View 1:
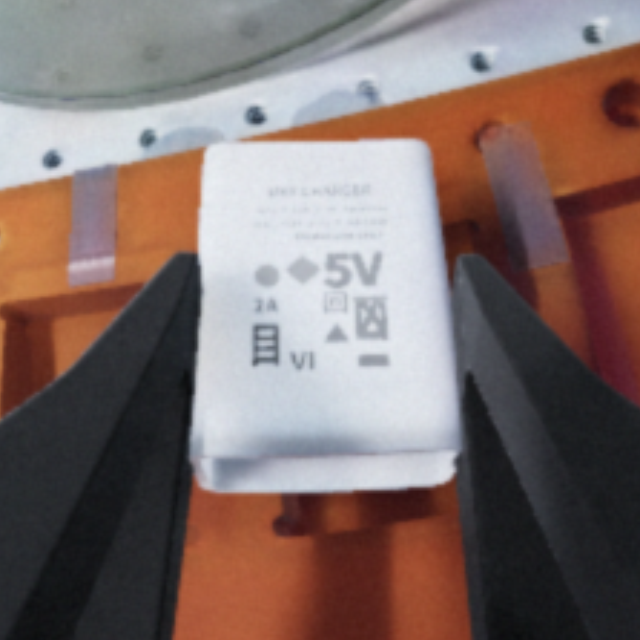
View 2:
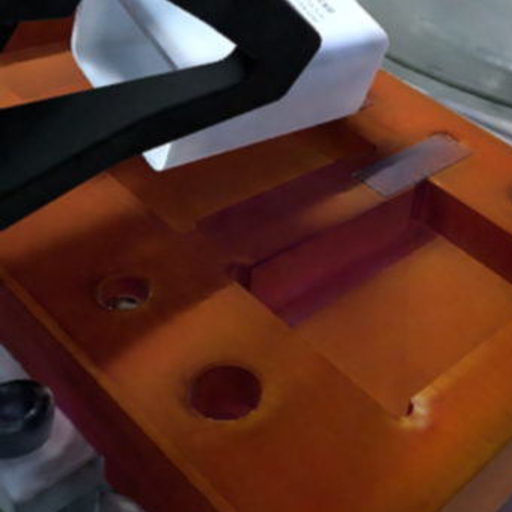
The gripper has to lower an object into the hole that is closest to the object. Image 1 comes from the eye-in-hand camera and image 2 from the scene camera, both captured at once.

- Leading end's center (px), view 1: (319, 344)
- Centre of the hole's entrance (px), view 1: (380, 375)
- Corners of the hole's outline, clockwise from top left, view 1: (251, 262), (475, 215), (533, 498), (273, 540)
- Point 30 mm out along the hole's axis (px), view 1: (338, 312)
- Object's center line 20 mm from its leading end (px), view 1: (323, 292)
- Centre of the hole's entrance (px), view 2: (226, 138)
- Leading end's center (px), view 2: (223, 88)
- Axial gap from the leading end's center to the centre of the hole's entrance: 0.62 cm
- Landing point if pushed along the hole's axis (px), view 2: (221, 114)
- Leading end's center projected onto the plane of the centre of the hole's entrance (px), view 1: (329, 356)
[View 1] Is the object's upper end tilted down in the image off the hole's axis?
No
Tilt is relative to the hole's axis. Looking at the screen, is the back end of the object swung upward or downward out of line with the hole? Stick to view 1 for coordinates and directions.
upward
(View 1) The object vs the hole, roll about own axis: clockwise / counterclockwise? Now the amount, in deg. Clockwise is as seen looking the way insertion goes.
Clockwise, 4°
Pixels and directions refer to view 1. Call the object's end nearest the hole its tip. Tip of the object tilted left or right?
Left
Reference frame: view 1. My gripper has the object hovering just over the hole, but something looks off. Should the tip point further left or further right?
Further right.
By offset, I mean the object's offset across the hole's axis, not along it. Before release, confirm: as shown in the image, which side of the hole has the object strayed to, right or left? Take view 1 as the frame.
Left
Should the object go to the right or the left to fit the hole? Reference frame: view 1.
It should go to the right.
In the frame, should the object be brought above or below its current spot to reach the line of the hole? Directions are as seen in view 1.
Below
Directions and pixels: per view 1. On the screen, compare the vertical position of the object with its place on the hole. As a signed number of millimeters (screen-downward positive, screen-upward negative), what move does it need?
+3.9 mm
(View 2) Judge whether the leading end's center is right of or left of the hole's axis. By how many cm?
Left, 0.12 cm
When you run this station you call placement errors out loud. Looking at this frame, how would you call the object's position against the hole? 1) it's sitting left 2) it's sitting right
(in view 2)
1
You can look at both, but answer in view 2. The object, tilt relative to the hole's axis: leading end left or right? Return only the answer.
Left
